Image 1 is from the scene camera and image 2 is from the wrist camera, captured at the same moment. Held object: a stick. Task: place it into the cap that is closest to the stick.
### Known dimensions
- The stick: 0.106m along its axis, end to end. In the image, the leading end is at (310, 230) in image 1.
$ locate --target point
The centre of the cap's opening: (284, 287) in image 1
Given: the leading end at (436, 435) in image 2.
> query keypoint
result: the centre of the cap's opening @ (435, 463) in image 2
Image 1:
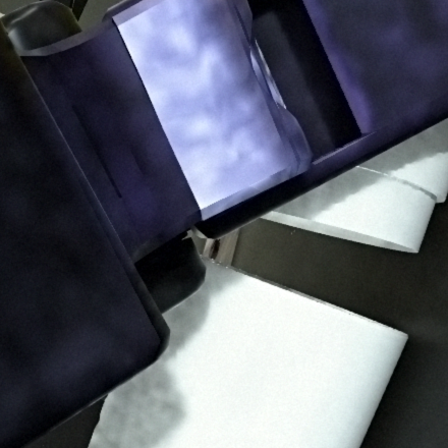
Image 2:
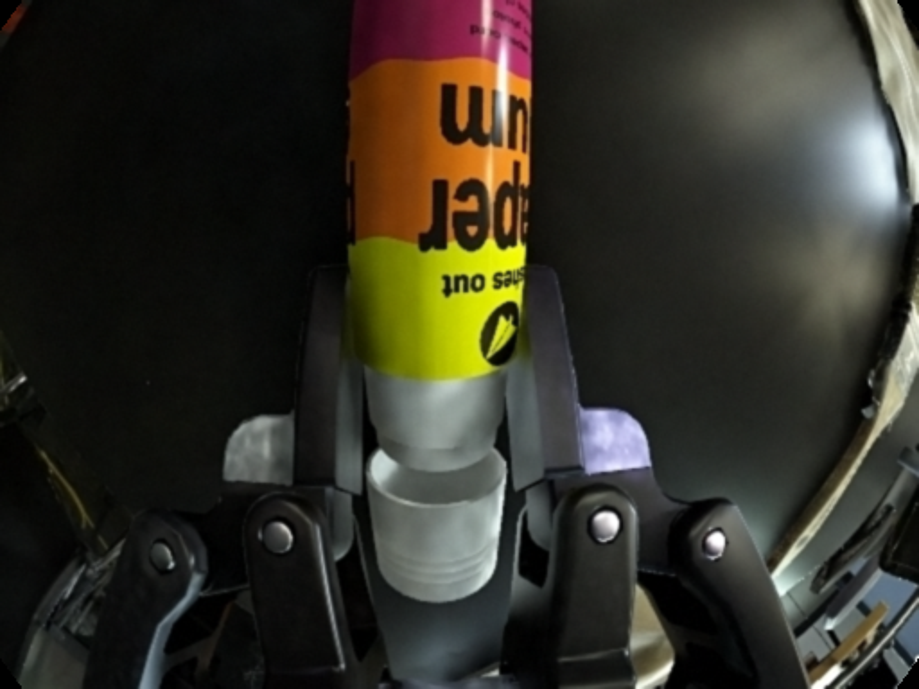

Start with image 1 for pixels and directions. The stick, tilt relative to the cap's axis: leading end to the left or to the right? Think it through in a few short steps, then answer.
Leading end at (310, 230)
10 mm back along its center line: (335, 141)
If it were straight, that would be at (344, 144)
The difference has a component of 9.7 px to the left
At about 8.97 px/mm, that's 9.7 / 8.97 = 1.1 mm
Its tail end leans asin(1.1 / 10) = 6° that way, so its leading end points to the right
=> right

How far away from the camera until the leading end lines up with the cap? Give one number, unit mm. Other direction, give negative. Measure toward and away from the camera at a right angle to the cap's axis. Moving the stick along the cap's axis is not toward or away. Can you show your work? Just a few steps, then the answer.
Image 1: leading end at (310, 230), cap at (284, 287)
Image 2: leading end at (436, 435), cap at (435, 463)
Let g be the gap along the axis, d the offset away from image 1's camera, and s the offset to the right in image 1
s ≈ 0.4 mm
In image 1 it looks 7.0 mm out along the axis: 1.0 g + 0.01 d = 7.0
In image 2 it looks 0.2 mm across the axis (right is positive): -0.98 d + 0.19 s = 0.2
Solving: g = 7.0 mm, d = -0.1 mm
=> +0.1

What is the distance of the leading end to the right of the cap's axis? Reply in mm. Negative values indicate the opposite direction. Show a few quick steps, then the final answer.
Leading end at (310, 230), cap at (284, 287)
Gap along the axis ≈ 7.0 mm
Pushed straight in, it lands at (286, 288)
Its miss has a component of 3.1 px to the right
Scale that way ≈ 8.64 px/mm
Offset = 3.1 / 8.64 = 0.4 mm
=> +0.4
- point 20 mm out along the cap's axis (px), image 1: (351, 117)
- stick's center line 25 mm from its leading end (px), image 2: (436, 319)
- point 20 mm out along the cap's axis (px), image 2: (435, 377)
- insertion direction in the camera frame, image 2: [-0.02, 0.96, 0.27]
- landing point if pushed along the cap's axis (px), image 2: (436, 463)
